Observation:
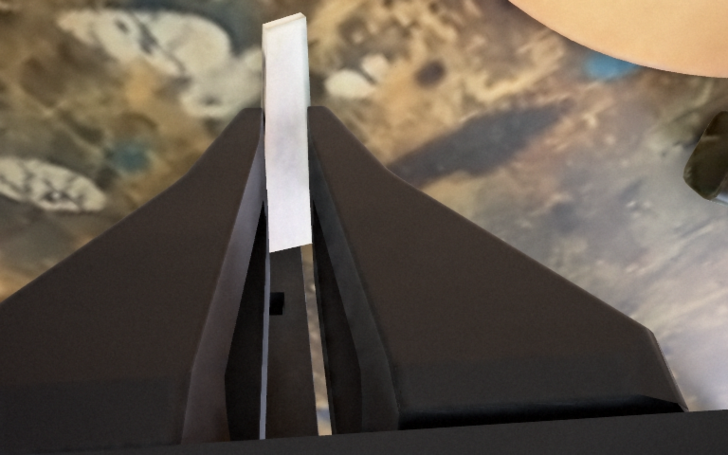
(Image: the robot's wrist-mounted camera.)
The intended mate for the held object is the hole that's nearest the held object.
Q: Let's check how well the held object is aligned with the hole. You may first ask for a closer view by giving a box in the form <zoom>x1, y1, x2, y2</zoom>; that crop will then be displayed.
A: <zoom>140, 0, 530, 390</zoom>
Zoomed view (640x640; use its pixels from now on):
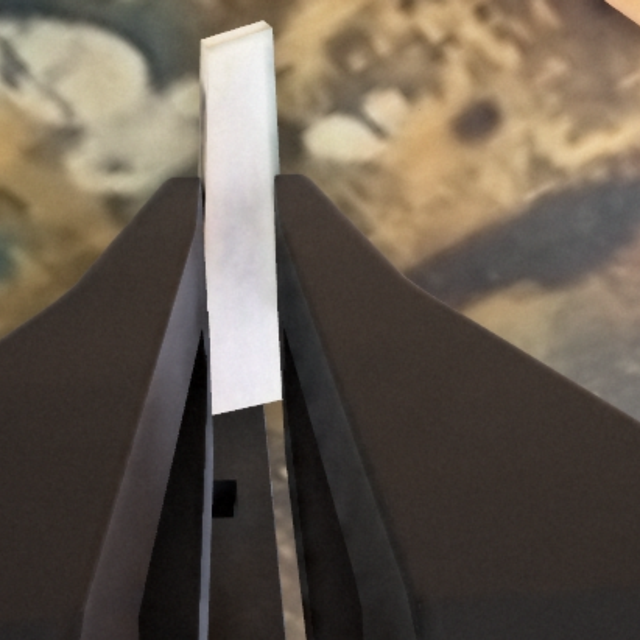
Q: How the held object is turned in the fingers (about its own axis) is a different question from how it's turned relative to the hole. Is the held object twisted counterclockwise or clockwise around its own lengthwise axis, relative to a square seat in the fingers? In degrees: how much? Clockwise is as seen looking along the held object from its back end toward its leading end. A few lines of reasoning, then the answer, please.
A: Across its leading end, its midline runs from (198,411) to (287,394)
Square in the fingers, that would run from (196,404) to (289,401)
So it's rolled about 17° counterclockwise
Answer: 17° counterclockwise
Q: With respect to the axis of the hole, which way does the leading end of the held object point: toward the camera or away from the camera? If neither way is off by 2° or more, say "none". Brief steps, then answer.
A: Leading end at (243,402)
30 mm back along its center line: (236,113)
If it were straight, that would be at (264,149)
The difference has a component of 42.0 px away from the camera
At about 6.32 px/mm, that's 42.0 / 6.32 = 6.6 mm
Its back end leans asin(6.6 / 30) = 13° that way, so its leading end points toward the camera
Answer: Toward
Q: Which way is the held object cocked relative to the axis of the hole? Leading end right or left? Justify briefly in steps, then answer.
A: Leading end at (243,402)
30 mm back along its center line: (236,113)
If it were straight, that would be at (264,149)
The difference has a component of 28.6 px left
At about 11.59 px/mm, that's 28.6 / 11.59 = 2.5 mm
Its back end leans asin(2.5 / 30) = 5° that way, so its leading end points right
Answer: Right
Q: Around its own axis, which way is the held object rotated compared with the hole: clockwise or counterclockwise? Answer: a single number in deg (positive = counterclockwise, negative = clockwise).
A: +15
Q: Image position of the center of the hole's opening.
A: (180,499)
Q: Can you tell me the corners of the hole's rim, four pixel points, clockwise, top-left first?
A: (121,480), (236,480), (238,517), (121,519)
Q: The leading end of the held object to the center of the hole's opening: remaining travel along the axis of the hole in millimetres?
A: 15.1 mm
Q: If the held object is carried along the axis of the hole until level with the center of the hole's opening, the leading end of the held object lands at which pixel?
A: (234,503)
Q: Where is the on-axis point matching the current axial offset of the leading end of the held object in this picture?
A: (184,397)
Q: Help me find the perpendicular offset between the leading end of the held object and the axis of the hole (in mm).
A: 5.8
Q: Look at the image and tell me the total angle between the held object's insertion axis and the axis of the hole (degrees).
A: 14
